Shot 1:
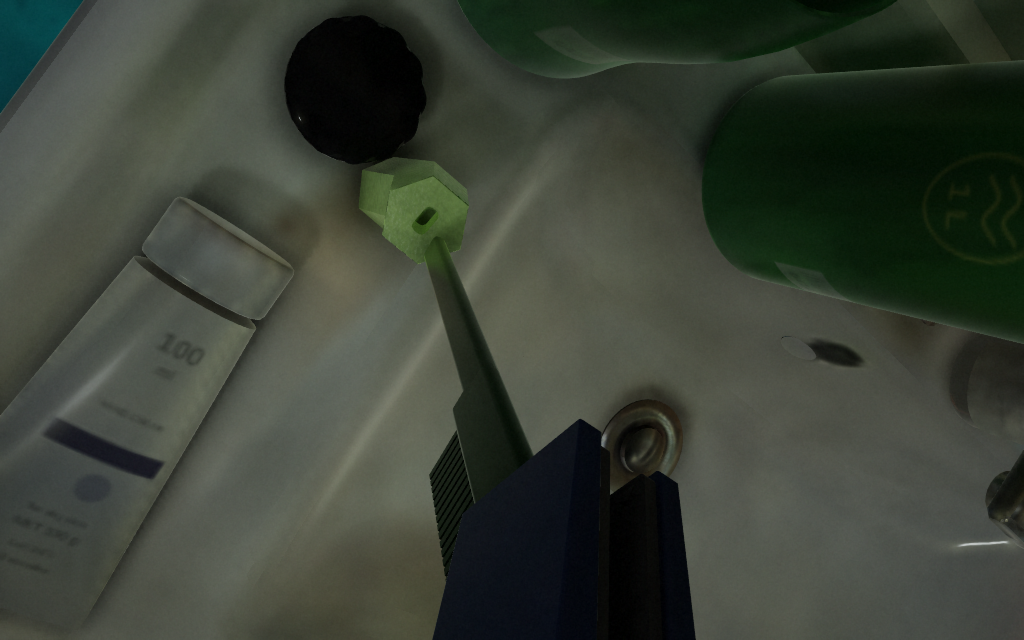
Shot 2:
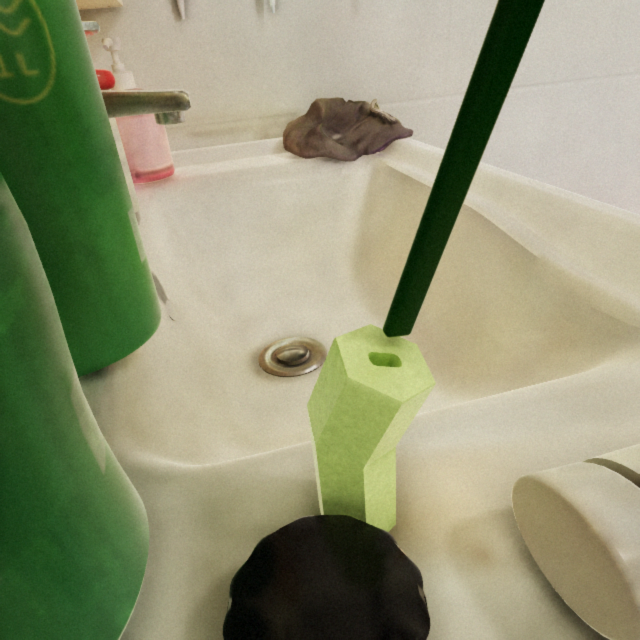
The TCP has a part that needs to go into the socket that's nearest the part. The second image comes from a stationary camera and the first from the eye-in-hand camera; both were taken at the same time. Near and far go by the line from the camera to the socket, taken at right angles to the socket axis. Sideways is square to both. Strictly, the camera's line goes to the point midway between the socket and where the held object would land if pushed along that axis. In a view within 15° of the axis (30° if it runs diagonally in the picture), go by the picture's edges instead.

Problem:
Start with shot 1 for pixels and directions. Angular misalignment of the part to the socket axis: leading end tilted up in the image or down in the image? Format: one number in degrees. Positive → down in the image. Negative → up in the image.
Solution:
1
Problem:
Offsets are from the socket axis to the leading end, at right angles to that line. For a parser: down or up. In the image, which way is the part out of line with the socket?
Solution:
down
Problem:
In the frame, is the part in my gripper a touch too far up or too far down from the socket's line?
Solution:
down
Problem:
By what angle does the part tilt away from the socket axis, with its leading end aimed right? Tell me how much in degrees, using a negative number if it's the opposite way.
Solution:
-5
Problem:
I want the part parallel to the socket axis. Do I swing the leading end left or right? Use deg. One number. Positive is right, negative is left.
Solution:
5
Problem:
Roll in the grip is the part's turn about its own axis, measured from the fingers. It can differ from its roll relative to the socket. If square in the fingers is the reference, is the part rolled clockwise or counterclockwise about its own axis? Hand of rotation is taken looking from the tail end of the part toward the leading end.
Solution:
counterclockwise
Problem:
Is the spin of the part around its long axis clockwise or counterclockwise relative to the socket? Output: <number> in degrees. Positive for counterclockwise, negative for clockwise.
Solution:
11
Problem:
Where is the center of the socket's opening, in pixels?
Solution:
(425, 220)
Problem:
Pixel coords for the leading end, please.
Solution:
(434, 248)
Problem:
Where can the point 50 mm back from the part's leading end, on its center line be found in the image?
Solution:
(447, 287)
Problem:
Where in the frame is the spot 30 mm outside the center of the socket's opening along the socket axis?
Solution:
(423, 242)
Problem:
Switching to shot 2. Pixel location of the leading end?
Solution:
(395, 334)
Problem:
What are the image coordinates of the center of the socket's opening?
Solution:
(385, 359)
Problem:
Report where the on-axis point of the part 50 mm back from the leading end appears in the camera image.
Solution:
(458, 168)
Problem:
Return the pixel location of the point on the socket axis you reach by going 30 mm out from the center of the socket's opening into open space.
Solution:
(429, 274)
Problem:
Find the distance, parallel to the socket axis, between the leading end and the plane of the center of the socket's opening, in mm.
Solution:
3 mm
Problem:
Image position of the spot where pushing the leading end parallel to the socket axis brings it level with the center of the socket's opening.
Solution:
(391, 341)
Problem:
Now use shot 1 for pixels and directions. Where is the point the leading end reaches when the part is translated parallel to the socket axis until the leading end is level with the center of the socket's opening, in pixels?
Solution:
(434, 245)
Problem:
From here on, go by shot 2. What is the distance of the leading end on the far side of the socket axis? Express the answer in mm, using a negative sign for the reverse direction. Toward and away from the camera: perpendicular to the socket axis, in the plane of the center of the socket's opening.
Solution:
9
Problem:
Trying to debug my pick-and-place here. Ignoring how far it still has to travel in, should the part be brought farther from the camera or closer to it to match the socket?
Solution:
Closer
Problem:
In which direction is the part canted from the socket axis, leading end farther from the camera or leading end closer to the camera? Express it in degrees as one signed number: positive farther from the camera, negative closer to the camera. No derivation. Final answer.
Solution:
0
